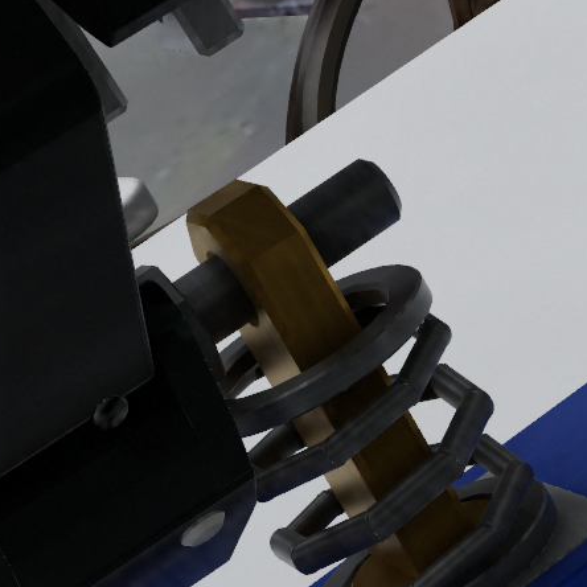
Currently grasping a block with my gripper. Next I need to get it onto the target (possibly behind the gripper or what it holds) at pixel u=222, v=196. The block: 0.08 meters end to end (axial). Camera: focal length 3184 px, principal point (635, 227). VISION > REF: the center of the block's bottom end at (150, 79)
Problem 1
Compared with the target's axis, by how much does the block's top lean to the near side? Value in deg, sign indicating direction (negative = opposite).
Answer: -5

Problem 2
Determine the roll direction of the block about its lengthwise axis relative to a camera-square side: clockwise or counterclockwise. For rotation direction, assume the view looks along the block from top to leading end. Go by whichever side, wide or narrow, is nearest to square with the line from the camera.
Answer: Counterclockwise

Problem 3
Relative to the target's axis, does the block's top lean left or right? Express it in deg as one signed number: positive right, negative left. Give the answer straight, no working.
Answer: -2

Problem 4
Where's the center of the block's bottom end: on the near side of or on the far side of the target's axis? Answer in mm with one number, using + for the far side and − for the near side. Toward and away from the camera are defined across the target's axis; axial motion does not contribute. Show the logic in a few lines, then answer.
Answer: Leading end at (150, 79), target at (222, 196)
Gap along the axis ≈ 14.8 mm
Pushed straight on, it lands at (221, 198)
Its miss has a component of 0.7 px to the near side
Scale that way ≈ 2.2 px/mm
Offset = 0.7 / 2.2 = 0.3 mm
So: -0.3

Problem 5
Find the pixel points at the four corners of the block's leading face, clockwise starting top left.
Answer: (56, 124), (208, 25), (250, 31), (86, 138)

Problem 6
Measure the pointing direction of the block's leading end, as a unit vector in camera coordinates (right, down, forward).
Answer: [0.51, 0.83, 0.23]
